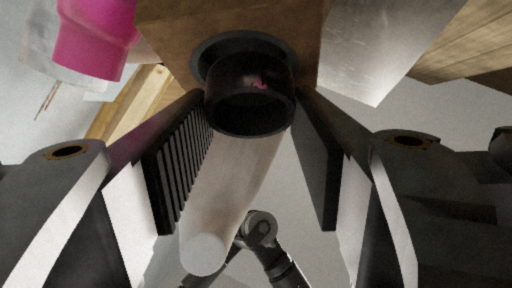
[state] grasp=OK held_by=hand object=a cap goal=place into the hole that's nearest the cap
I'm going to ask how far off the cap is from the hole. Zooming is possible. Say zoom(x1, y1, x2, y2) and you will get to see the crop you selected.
zoom(120, 0, 310, 190)
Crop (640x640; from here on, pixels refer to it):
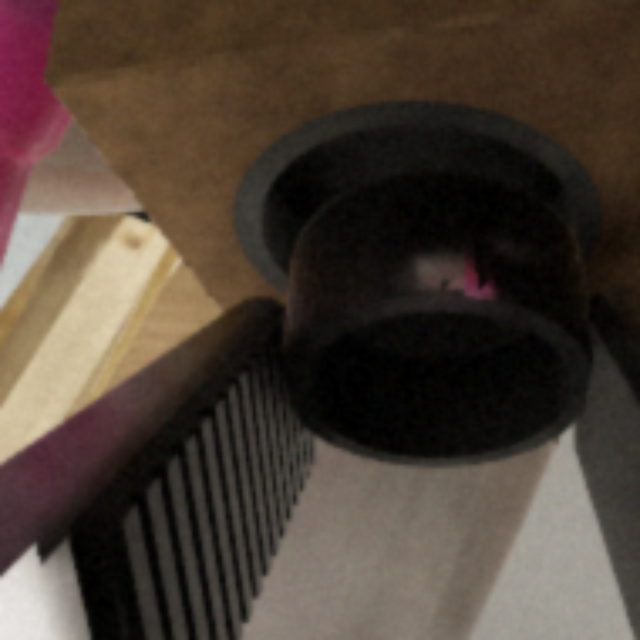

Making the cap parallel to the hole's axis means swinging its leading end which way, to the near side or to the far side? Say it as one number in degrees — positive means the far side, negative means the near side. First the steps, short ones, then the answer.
If it were straight, the cap would be seen about 56° from end-on
It's seen about 50° from end-on
Its back end leans 56 - 50 = 6° to the near side, so its leading end points to the far side
Answer: -6

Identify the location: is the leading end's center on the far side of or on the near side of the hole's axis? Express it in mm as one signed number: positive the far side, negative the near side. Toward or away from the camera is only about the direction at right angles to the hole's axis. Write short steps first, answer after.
Leading end at [437, 273], hole at [419, 238]
Gap along the axis ≈ 3.8 mm
Pushed straight in, it lands at [437, 247]
Its miss has a component of 8.9 px to the far side
Scale that way ≈ 5.0 px/mm
Offset = 8.9 / 5.0 = 1.8 mm
Answer: 1.8

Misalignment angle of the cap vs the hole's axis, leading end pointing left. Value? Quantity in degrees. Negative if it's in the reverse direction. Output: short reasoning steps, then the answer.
Leading end at [437, 273]
10 mm back along its center line: [438, 341]
If it were straight, that would be at [438, 345]
The difference has a component of 0.2 px left
At about 8.53 px/mm, that's 0.2 / 8.53 = 0.0 mm
Its back end leans asin(0.0 / 10) = 0° that way
Answer: 0

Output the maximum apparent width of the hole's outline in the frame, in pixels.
316 px

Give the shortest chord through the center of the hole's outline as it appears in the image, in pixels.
195 px

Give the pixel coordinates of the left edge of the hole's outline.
[262, 238]

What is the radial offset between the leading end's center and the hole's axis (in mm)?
2.8 mm
